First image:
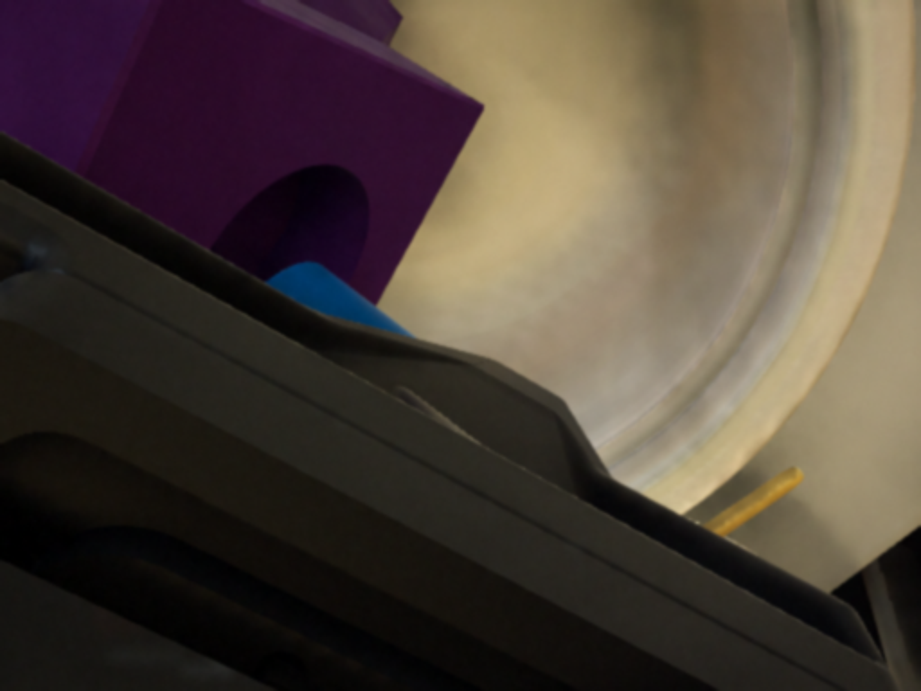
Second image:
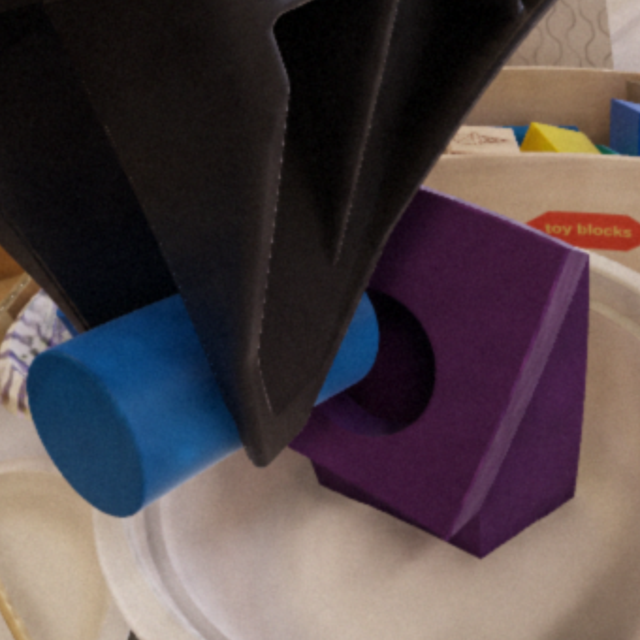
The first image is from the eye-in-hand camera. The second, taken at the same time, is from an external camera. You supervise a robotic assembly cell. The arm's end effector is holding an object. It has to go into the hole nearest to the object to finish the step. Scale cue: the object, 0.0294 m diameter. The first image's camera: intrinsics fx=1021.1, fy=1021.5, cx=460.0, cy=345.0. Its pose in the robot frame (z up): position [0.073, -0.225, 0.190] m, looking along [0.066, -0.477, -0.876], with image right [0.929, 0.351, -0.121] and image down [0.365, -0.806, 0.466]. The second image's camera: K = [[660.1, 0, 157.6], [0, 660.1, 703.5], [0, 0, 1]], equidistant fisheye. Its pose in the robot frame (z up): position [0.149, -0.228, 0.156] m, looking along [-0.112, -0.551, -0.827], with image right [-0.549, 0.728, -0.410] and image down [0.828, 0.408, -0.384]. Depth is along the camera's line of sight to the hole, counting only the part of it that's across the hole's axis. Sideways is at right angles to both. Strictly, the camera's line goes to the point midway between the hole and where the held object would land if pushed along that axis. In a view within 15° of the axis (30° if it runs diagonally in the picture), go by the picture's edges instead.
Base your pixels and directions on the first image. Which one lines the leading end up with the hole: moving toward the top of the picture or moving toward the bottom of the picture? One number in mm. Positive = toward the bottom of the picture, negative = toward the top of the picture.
-11.2
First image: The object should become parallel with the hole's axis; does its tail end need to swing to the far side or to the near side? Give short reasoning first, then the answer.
Leading end at [248, 353]
10 mm back along its center line: [307, 400]
If it were straight, that would be at [301, 397]
The difference has a component of 8.1 px to the far side
At about 3.69 px/mm, that's 8.1 / 3.69 = 2.2 mm
Its tail end leans asin(2.2 / 10) = 13° that way, so its leading end points to the near side
Answer: Near side
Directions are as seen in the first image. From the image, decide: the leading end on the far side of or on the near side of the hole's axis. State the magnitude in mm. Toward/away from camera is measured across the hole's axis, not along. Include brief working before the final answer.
The first image: leading end at [248, 353], hole at [284, 271]
The second image: leading end at [318, 321], hole at [362, 362]
Let g be the gap along the axis, d the offset away from the first image's camera, and s the offset downward in the first image
s ≈ 11.2 mm
In the first image it looks 2.8 mm out along the axis: 0.84 g + 0.54 d - 0.03 s = 2.8
In the second image it looks -10.9 mm across the axis (down is positive): 0.47 d - 0.88 s = -10.9
Solving: g = 5.2 mm, d = -2.2 mm
Answer: 2.2 mm to the near side
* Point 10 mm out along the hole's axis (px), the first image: [336, 311]
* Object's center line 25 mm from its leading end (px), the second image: [233, 359]
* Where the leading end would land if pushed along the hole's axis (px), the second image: [330, 318]
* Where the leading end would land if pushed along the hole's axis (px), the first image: [222, 331]
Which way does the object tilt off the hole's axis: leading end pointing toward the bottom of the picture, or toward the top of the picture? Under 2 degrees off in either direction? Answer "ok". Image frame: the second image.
Up
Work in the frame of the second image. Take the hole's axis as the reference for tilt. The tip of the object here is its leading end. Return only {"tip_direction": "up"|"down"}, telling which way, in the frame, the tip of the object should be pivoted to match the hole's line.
{"tip_direction": "down"}
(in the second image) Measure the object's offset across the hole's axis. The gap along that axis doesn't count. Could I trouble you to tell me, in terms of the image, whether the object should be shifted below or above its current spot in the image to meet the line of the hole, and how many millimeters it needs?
Below, 10.6 mm
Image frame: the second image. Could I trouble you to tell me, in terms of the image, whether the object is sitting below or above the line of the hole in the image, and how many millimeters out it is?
Above, 10.6 mm
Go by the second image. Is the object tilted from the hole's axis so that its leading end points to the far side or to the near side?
Near side
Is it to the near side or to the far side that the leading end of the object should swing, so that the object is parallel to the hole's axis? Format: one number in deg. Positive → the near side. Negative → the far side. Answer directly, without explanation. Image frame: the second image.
-10
